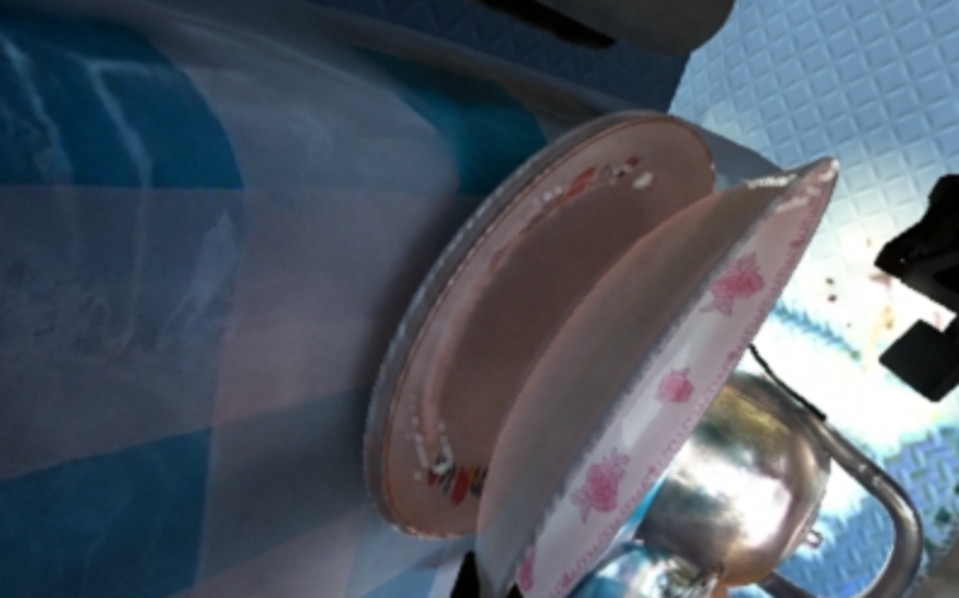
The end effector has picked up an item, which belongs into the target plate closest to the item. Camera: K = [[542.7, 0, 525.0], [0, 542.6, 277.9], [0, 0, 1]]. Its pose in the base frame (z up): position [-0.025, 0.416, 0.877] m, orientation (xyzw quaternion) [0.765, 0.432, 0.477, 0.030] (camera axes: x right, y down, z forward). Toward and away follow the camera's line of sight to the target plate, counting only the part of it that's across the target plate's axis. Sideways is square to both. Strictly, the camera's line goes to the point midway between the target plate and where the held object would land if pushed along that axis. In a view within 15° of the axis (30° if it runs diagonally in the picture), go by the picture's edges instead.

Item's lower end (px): [594, 356]
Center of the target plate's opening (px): [578, 351]
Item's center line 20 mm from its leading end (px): [641, 390]
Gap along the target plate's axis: 10.3 mm
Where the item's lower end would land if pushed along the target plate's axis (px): [572, 341]
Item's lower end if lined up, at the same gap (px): [599, 366]
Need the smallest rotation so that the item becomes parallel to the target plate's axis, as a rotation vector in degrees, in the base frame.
[2, -7, 0]
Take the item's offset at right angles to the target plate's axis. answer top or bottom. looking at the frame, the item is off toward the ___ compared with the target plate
top
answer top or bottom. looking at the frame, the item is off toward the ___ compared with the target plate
top
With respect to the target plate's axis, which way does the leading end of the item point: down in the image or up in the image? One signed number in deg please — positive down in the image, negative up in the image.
-1.0
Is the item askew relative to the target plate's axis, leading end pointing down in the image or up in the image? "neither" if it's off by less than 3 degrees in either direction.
neither
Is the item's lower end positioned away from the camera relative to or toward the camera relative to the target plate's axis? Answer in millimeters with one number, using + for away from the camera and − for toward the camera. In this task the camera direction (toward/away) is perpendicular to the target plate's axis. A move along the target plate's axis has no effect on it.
-9.5
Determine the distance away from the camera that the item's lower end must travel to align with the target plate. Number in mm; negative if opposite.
+9.5
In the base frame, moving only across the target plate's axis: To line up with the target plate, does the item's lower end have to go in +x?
Yes
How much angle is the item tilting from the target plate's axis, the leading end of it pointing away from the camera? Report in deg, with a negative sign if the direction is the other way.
-6.7
